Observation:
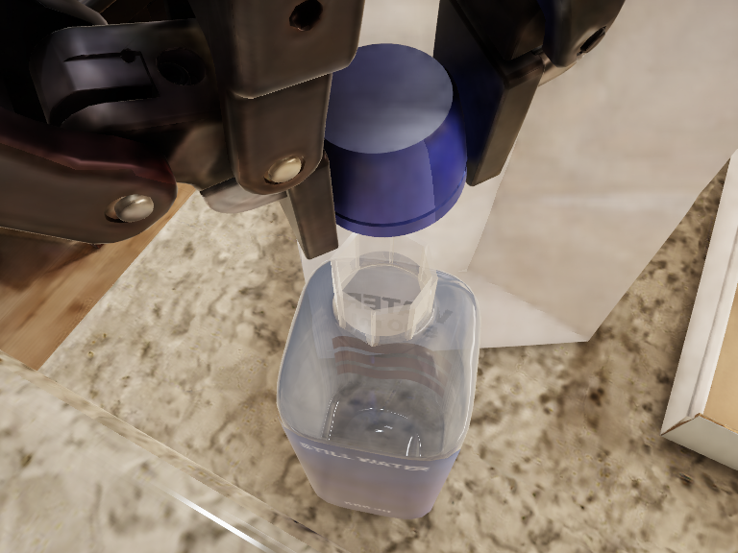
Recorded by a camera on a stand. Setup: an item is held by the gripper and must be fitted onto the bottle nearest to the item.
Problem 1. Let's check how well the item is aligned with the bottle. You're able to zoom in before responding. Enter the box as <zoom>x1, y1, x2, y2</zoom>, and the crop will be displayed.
<zoom>170, 0, 540, 370</zoom>
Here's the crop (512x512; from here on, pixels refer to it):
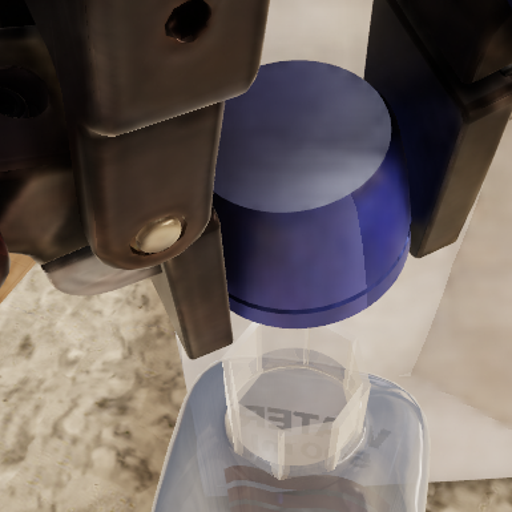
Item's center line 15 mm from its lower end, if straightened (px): [303, 163]
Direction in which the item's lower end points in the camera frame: [0.10, 0.46, 0.88]
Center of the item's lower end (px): [300, 239]
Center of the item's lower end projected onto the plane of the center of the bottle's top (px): [296, 348]
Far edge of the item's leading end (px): [303, 157]
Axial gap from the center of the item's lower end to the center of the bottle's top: 29 mm

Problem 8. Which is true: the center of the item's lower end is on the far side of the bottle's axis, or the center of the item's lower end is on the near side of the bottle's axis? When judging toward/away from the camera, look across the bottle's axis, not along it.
Far side

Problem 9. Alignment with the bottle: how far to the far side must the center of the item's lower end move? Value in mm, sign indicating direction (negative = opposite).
-5

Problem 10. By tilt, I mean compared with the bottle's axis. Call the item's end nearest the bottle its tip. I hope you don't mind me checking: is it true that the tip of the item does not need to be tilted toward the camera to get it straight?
No

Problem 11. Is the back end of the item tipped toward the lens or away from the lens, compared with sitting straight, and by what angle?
Toward the lens, 4°
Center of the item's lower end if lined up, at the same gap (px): [298, 264]
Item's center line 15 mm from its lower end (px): [292, 168]
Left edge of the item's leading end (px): [194, 242]
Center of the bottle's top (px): [295, 371]
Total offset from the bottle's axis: 5 mm
